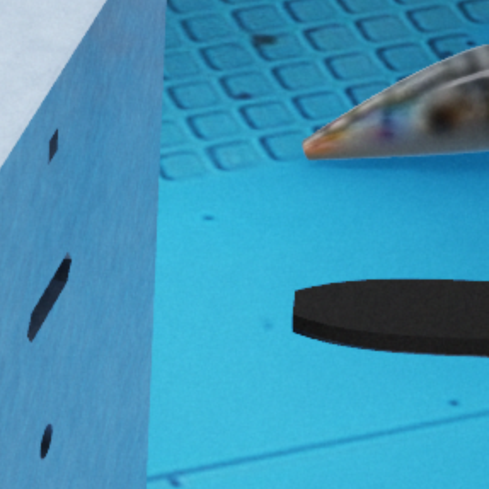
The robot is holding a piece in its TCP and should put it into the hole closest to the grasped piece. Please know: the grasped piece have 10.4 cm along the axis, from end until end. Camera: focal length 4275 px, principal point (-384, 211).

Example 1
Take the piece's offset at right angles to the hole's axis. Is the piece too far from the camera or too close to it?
Too far from the camera, by 1 mm.

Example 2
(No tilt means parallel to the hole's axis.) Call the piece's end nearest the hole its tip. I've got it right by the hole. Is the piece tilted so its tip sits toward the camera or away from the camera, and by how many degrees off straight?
Tip toward the camera, 8°

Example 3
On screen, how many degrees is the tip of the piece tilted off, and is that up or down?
10°, down

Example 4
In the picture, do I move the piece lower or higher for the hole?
Move it lower in the picture.
